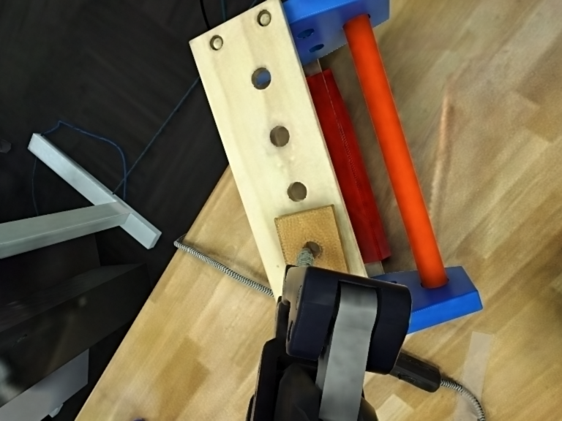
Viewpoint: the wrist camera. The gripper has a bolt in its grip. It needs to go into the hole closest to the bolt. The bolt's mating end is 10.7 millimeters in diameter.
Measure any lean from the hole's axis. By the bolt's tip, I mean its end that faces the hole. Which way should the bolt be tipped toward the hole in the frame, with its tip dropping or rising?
dropping
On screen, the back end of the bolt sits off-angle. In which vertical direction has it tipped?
Down
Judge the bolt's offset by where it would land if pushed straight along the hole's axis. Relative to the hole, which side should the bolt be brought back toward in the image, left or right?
Right
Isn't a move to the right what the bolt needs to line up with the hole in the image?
Yes
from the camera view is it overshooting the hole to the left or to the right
to the left
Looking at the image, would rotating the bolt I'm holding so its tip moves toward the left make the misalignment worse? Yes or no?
Yes
